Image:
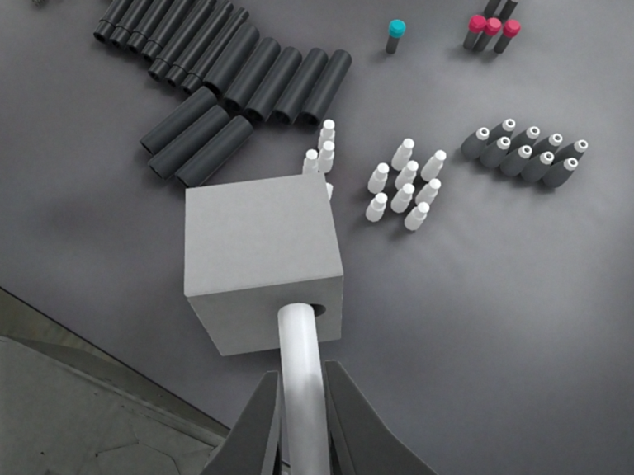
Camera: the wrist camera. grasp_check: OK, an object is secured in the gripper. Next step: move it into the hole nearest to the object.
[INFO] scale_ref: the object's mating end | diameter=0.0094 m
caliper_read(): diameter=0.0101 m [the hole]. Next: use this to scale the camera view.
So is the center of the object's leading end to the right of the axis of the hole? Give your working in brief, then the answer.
Leading end at (295, 310), hole at (308, 311)
Gap along the axis ≈ 2.9 mm
Pushed straight in, it lands at (294, 300)
Its miss has a component of 12.8 px to the left
Scale that way ≈ 3.62 px/mm
Offset = 12.8 / 3.62 = 3.5 mm
Answer: No
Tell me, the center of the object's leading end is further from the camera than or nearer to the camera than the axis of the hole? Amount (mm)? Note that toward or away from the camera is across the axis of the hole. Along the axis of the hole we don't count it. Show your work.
Leading end at (295, 310), hole at (308, 311)
Gap along the axis ≈ 2.9 mm
Pushed straight in, it lands at (294, 300)
Its miss has a component of 12.6 px nearer to the camera
Scale that way ≈ 1.51 px/mm
Offset = 12.6 / 1.51 = 8.3 mm
Answer: Nearer, 8.3 mm
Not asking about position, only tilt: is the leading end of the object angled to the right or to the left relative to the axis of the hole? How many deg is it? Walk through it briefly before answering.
Leading end at (295, 310)
30 mm back along its center line: (307, 429)
If it were straight, that would be at (310, 429)
The difference has a component of 2.4 px to the left
At about 4.34 px/mm, that's 2.4 / 4.34 = 0.6 mm
Its rear end leans asin(0.6 / 30) = 1° that way, so its leading end points to the right
Answer: Right, 1°
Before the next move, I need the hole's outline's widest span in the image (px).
36 px
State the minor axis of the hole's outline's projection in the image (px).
14 px
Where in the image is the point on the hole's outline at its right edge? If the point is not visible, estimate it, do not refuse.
(326, 309)
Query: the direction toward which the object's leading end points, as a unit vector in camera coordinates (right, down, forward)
[-0.12, -0.83, 0.54]
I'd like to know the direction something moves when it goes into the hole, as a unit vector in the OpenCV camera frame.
[-0.14, -0.83, 0.54]
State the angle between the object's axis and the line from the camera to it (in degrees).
66°
